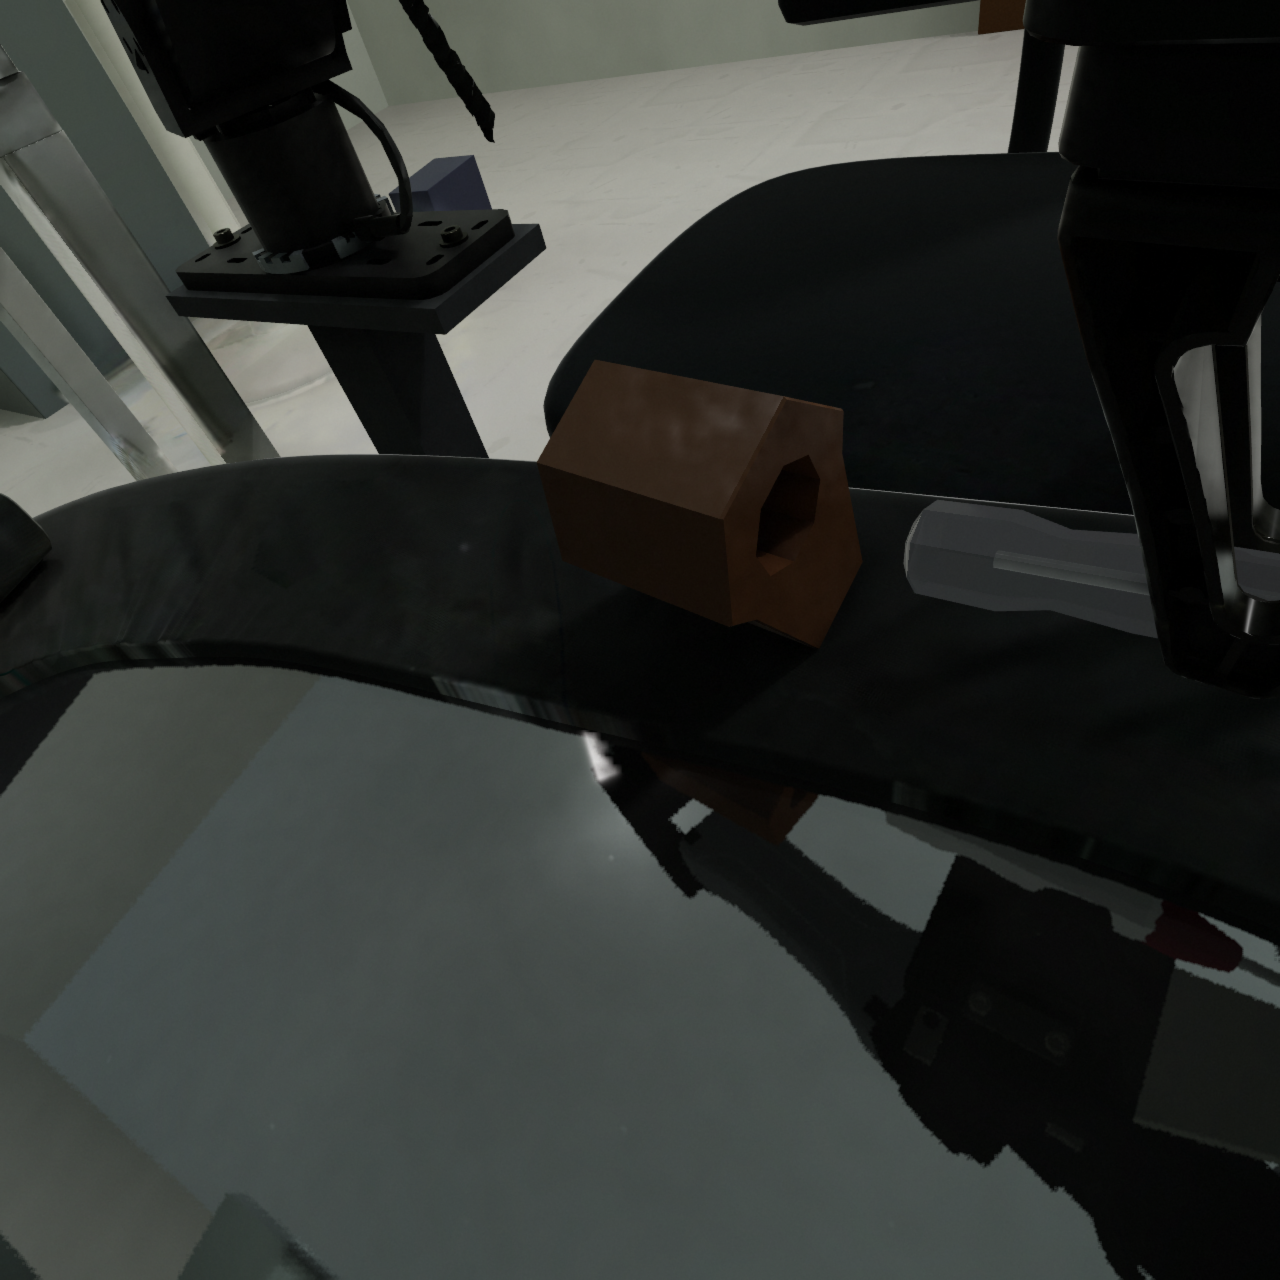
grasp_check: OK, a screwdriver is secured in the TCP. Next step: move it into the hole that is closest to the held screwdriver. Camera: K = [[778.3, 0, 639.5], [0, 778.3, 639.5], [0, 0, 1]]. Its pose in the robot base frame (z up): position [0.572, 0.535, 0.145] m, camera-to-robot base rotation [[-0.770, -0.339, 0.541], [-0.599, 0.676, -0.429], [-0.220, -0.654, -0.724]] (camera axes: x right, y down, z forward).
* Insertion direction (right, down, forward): [-0.77, -0.34, 0.54]
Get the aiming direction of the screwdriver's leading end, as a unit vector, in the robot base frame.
[0.99, 0.05, -0.10]
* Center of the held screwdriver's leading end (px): (914, 544)
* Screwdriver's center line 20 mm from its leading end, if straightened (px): (1031, 577)
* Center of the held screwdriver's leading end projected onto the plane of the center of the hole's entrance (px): (803, 513)
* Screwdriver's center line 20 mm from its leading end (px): (1034, 565)
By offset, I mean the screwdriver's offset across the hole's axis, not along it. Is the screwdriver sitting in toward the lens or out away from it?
out
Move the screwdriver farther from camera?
No
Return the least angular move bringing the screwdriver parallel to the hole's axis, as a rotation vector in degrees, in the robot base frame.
[0, -6, -3]
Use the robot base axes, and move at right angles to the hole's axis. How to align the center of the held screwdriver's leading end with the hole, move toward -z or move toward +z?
+z
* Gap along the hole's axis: 22.7 mm
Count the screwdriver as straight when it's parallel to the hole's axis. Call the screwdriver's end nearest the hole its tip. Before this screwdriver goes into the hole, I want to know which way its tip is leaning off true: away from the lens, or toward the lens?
Away from the lens
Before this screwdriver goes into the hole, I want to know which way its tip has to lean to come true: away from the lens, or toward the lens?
Toward the lens
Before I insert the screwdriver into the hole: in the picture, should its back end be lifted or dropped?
Dropped
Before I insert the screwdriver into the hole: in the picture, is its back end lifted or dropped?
Lifted
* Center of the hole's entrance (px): (789, 516)
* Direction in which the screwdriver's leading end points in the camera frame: [-0.77, -0.24, 0.59]
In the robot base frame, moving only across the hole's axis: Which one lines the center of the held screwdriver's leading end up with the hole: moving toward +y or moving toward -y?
+y
